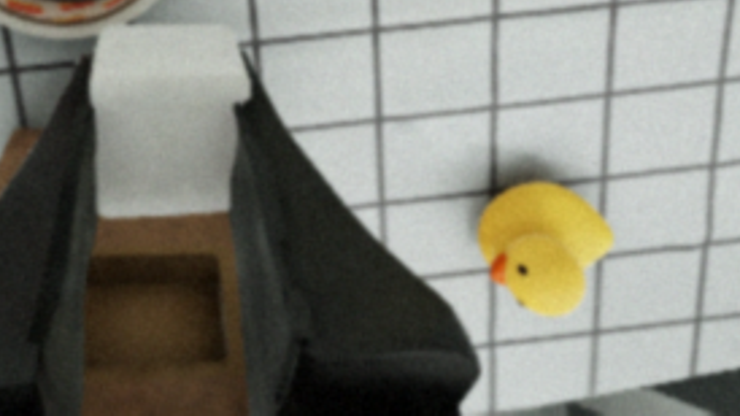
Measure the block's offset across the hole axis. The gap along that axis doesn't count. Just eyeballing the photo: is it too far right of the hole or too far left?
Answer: It's too far right.

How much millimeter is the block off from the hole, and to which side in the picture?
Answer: 4.4 mm to the right

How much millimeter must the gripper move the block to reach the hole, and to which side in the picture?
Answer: 4.4 mm to the left

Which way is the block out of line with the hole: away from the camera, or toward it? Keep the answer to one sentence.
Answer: It is out of line toward the camera.

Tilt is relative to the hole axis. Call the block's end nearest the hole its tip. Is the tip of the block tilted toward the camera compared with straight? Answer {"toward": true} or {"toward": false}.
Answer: {"toward": false}

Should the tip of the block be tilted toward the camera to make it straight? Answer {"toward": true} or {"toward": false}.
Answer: {"toward": true}
